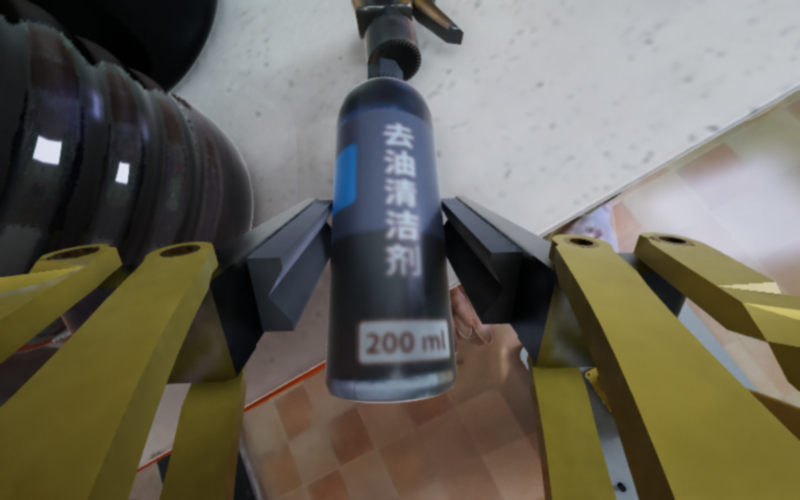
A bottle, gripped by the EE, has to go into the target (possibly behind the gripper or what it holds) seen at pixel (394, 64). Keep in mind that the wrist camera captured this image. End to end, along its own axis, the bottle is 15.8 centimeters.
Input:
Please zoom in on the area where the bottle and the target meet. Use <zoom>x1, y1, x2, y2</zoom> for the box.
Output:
<zoom>260, 0, 480, 220</zoom>
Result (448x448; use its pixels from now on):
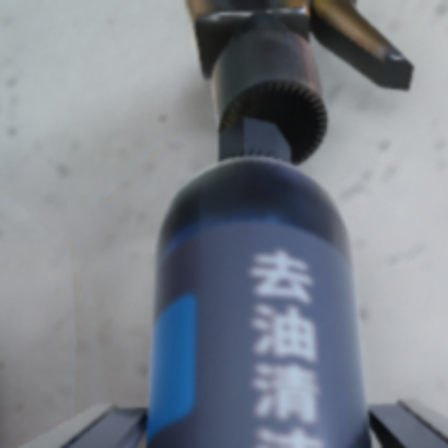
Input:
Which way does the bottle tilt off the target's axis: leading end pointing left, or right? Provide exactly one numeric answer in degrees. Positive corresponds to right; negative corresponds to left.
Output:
5
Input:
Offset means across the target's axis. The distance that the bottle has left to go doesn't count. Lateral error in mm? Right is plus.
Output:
-6.6 mm
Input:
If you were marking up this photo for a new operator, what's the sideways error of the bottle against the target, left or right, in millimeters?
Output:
Left, 6.6 mm
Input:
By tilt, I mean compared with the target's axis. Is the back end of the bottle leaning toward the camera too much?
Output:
Yes
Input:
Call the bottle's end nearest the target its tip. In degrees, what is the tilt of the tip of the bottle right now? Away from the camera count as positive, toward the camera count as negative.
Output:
+9°
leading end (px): [252, 154]
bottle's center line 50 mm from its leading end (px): [256, 307]
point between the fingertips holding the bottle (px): [259, 446]
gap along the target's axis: 0.0032 m
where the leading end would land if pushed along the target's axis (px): [250, 143]
